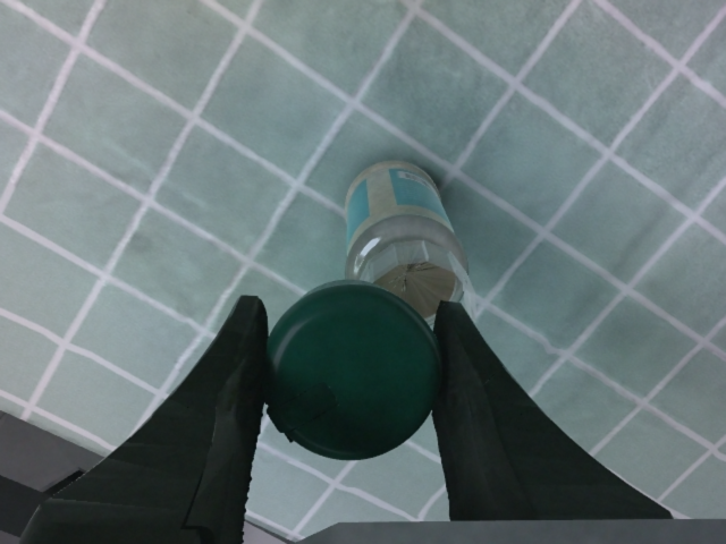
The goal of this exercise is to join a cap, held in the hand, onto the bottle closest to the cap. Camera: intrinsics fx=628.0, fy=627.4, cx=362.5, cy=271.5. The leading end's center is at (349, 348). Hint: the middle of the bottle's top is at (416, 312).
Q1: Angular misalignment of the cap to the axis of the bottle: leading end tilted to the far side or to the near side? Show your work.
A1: If it were straight, the cap would be seen about 30° from end-on
It's seen about 15° from end-on
Its rear end leans 30 - 15 = 15° to the near side, so its leading end points to the far side
Answer: Far side
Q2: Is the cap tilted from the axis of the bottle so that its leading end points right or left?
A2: Left
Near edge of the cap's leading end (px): (340, 279)
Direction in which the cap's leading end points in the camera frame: [-0.02, -0.15, 0.99]
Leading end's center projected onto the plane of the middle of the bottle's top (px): (349, 317)
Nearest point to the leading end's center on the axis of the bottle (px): (423, 344)
